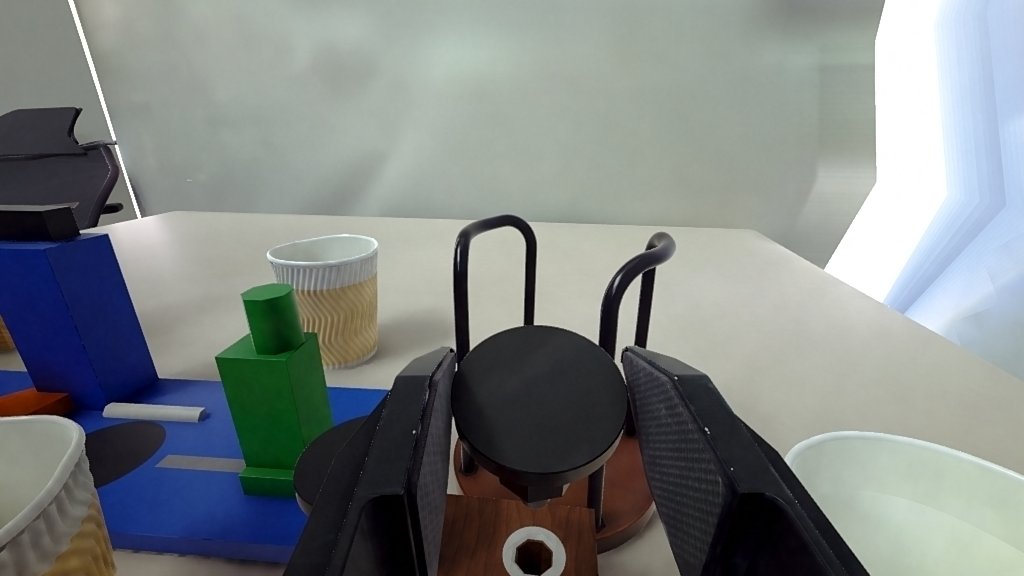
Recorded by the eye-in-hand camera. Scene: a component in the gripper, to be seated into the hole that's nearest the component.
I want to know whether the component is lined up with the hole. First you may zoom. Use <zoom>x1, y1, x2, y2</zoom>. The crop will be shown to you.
<zoom>410, 316, 670, 576</zoom>
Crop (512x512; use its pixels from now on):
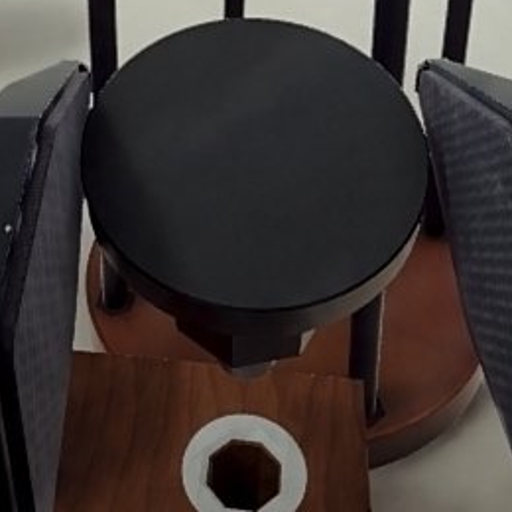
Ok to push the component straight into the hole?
No. Swing the component's rear end 20° farther from the camera, pivoting on its bottom. Move the component 6.1 mm closer to the camera. Then guide it straight in.
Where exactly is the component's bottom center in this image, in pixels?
(245, 357)
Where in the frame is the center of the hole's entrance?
(244, 469)
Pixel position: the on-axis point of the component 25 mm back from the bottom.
(248, 281)
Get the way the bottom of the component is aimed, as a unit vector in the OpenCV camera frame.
[0.02, 0.76, 0.65]
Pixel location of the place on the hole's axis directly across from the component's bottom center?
(246, 390)
